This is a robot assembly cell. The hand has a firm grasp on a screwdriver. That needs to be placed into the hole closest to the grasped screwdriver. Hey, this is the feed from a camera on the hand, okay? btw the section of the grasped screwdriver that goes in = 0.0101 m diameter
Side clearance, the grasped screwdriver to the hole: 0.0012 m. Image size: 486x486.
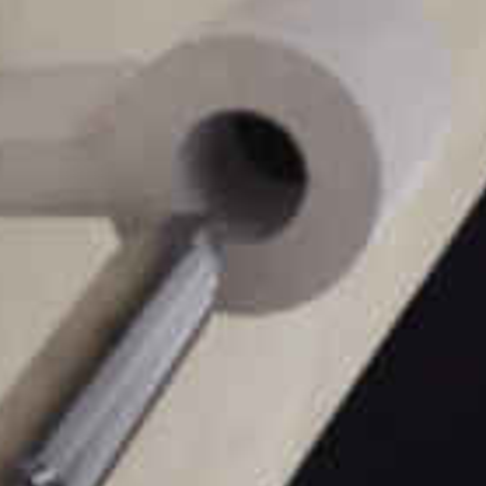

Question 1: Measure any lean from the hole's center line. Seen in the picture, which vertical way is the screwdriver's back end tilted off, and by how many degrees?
Down, 7°
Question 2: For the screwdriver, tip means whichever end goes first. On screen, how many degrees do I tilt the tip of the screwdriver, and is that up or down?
7°, down
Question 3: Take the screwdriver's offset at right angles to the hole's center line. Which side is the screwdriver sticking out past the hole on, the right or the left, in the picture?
left
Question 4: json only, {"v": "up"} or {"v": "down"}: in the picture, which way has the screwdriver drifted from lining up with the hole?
{"v": "down"}
